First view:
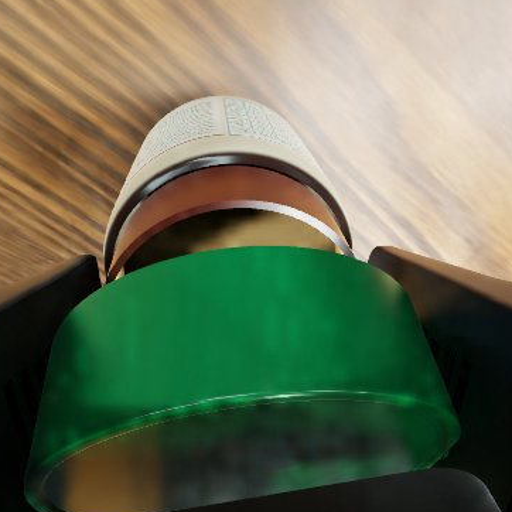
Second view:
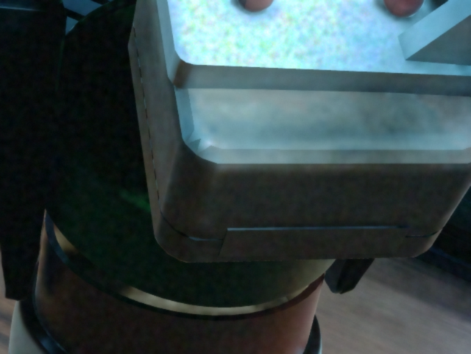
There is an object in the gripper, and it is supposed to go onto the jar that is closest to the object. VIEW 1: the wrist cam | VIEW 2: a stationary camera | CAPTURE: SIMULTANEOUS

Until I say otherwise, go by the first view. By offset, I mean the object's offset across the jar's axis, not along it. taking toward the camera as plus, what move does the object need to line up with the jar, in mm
-2.5 mm
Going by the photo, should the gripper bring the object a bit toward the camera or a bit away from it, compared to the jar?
A bit away from the camera, 2.5 mm.
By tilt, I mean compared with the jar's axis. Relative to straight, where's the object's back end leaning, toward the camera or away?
It's leaning away from the camera.
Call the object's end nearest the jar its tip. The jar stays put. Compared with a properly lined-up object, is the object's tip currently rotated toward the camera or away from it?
The tip is rotated 18.3° toward the camera.
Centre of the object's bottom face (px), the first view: (240, 357)
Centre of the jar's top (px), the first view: (237, 319)
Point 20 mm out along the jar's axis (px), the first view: (245, 395)
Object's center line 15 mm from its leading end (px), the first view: (248, 443)
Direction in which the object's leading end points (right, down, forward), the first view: [-0.12, -0.68, 0.72]
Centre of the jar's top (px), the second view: (187, 234)
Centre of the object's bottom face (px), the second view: (195, 172)
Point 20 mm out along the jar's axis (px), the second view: (204, 151)
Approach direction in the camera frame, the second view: [-0.18, 0.85, 0.49]
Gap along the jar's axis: 13.4 mm
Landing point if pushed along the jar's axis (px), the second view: (184, 227)
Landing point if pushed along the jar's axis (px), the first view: (235, 310)
